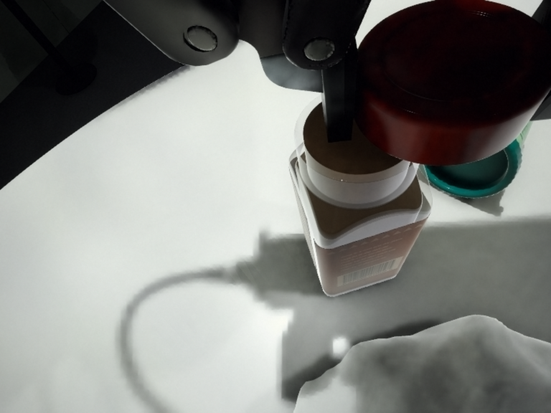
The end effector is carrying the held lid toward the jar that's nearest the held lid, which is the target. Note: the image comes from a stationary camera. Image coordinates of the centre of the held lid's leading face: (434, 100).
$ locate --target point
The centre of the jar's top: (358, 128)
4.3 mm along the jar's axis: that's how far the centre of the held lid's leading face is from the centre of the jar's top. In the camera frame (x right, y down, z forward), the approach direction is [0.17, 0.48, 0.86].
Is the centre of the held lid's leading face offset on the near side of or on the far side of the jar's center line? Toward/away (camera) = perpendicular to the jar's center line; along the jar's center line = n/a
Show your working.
Bottom at (434, 100), jar at (358, 128)
Gap along the axis ≈ 4.3 mm
Pushed straight on, it lands at (430, 111)
Its miss has a component of 23.9 px to the far side
Scale that way ≈ 2.63 px/mm
Offset = 23.9 / 2.63 = 9.1 mm
Final answer: Far side

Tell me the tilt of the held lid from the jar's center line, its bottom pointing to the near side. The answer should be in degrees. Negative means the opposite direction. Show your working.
If it were straight, the held lid would be seen about 47° from end-on
It's seen about 46° from end-on
Its upper end leans 47 - 46 = 1° to the near side, so its bottom points to the far side
Final answer: -1

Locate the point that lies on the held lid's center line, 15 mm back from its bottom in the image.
(450, 52)

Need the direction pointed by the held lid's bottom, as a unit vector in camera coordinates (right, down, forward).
[0.19, 0.46, 0.87]

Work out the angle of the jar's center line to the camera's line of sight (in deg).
42°

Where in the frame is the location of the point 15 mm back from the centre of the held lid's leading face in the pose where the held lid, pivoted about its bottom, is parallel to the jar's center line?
(450, 51)
